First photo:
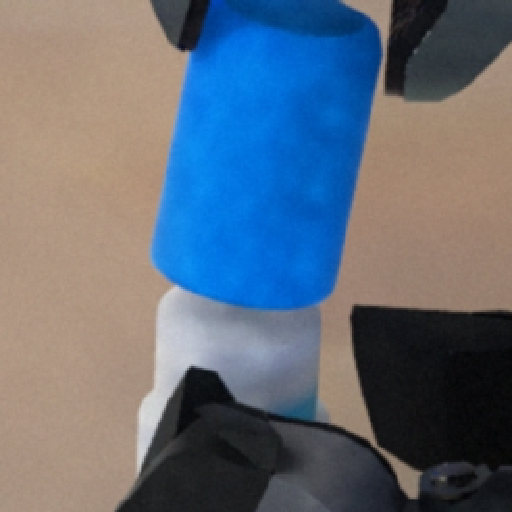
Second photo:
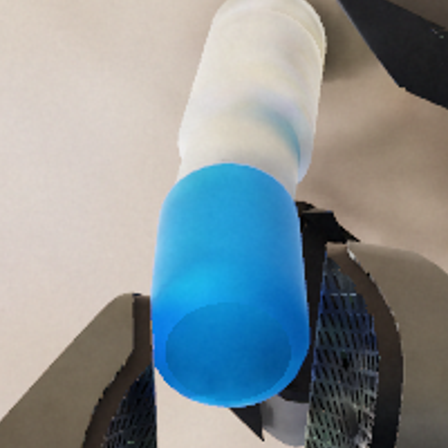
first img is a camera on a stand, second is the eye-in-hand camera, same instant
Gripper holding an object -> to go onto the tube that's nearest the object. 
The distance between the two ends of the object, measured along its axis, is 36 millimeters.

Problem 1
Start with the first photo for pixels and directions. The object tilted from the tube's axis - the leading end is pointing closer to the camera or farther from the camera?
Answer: Closer
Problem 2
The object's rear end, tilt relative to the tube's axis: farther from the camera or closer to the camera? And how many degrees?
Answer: Farther, 8 deg
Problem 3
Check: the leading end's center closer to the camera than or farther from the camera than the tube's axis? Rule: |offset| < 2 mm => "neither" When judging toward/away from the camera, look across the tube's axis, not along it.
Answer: neither
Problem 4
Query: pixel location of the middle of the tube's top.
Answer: [239, 308]
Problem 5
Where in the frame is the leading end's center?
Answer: [242, 270]
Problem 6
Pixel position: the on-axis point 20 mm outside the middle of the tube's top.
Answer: [246, 175]
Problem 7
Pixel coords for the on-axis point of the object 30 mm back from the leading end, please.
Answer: [285, 55]
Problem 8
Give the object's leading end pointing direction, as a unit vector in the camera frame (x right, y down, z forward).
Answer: [-0.17, 0.88, 0.44]
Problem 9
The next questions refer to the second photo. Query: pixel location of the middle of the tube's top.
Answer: [232, 204]
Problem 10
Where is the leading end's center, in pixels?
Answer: [228, 226]
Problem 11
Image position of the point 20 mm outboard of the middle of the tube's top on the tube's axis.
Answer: [217, 278]
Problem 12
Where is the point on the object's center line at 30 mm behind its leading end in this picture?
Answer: [228, 328]
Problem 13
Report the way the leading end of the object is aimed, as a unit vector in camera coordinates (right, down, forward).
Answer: [-0.01, -0.63, 0.78]
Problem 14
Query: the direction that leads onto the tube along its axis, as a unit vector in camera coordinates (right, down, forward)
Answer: [0.12, -0.73, 0.67]
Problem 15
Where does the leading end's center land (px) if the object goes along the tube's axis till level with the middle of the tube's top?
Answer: [233, 205]
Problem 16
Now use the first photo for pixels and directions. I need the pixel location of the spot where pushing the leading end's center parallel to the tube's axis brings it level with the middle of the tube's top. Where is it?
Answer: [240, 309]
